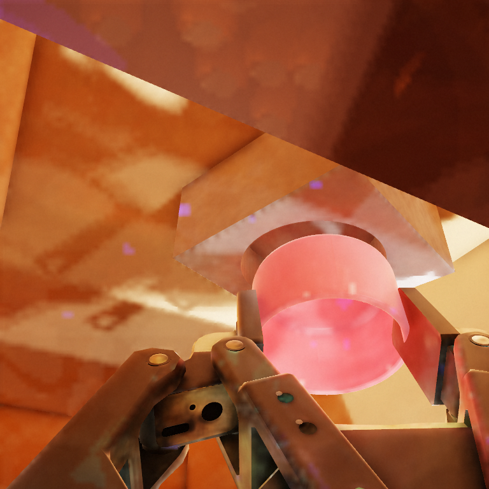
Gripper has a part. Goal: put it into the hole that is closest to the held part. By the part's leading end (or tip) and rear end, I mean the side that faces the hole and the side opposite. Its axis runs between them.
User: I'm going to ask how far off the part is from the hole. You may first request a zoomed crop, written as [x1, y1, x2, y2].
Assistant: [180, 170, 440, 430]
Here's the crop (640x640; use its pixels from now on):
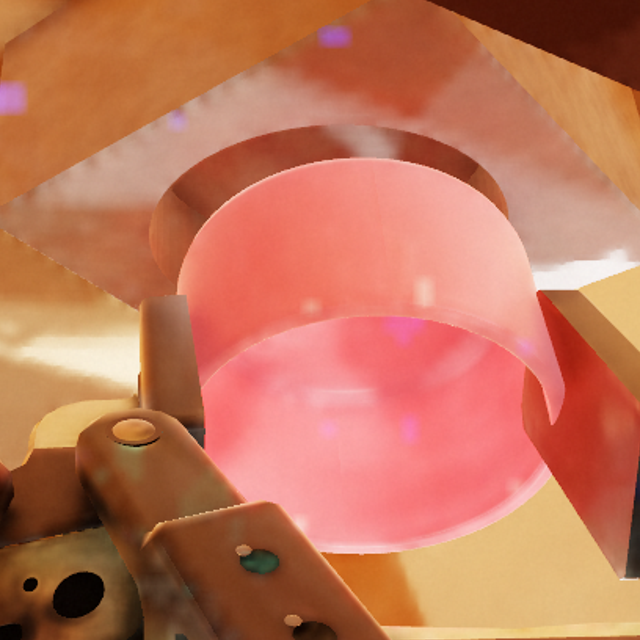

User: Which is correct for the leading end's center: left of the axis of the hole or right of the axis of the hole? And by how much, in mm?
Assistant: Right, 3.0 mm

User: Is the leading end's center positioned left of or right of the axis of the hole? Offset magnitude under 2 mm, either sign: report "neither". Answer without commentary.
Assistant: Right

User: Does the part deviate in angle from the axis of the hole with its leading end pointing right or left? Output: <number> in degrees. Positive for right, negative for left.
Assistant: -1

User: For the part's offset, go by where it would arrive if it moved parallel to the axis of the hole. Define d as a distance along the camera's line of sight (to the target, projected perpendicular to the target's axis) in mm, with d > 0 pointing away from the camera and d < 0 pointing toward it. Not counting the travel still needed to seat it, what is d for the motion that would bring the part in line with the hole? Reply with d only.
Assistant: -2.0

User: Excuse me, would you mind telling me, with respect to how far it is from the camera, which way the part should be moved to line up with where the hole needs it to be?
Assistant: Nearer the camera

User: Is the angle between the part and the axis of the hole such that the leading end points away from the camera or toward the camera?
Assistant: Away

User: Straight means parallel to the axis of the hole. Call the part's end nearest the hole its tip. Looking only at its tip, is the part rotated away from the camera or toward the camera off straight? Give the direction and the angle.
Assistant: Away from the camera, 12°
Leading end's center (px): [349, 280]
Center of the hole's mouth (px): [326, 238]
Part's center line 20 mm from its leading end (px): [359, 380]
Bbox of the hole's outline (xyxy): [149, 124, 508, 328]
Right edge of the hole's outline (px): [508, 225]
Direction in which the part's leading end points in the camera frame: [0.04, -0.65, 0.76]
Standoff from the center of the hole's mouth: 6.6 mm
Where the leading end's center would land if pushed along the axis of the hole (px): [346, 244]
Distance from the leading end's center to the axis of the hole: 3.6 mm
